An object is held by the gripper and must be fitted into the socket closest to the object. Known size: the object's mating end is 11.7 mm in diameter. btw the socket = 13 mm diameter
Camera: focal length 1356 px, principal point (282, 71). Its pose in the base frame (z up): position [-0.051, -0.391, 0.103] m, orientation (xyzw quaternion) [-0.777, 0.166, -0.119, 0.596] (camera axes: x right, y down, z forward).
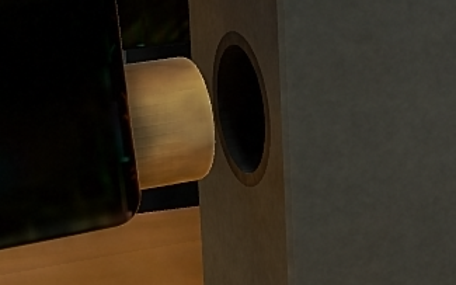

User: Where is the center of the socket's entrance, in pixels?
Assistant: (240, 109)
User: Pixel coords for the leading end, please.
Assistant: (196, 117)
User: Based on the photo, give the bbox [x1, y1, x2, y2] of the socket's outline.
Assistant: [216, 44, 265, 173]
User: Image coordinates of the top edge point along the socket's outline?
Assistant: (231, 44)
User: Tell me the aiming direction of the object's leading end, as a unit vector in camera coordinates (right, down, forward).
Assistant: [0.92, -0.14, 0.36]
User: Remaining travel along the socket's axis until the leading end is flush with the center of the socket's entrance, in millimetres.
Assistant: 7 mm
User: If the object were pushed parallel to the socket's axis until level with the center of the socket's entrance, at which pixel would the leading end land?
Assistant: (263, 108)
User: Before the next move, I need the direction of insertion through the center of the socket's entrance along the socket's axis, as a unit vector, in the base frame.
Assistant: [1.00, 0.00, 0.00]
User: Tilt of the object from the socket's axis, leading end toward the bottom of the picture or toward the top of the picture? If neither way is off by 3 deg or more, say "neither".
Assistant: neither
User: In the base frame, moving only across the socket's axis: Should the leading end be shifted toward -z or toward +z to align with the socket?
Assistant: -z
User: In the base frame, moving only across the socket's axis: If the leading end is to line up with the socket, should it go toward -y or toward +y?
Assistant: +y
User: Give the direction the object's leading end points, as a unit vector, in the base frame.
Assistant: [1.00, -0.02, 0.03]
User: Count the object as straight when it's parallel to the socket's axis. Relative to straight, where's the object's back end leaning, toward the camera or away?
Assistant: It's leaning away from the camera.
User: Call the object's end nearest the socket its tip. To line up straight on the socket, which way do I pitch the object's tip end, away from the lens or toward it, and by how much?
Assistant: Away from the lens, 2°
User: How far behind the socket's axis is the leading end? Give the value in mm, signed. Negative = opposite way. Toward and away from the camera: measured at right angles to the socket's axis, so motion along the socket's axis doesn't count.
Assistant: -6
